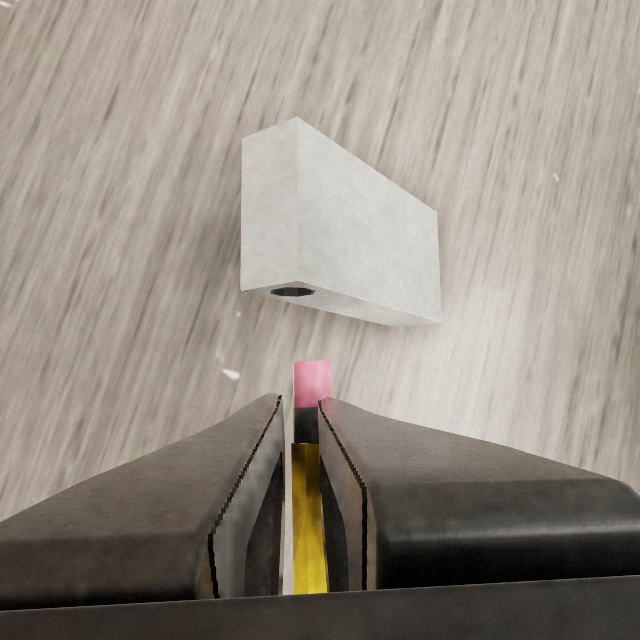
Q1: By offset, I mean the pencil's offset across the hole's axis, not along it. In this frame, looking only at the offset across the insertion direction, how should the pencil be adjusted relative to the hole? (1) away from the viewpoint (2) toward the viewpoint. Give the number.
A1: 1

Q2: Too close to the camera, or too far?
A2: Too close.

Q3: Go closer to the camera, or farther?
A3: Farther.

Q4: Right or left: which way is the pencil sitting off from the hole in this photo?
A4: right

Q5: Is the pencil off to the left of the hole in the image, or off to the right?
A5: It's off to the right.

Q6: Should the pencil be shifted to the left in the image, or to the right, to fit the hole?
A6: It should be shifted to the left.
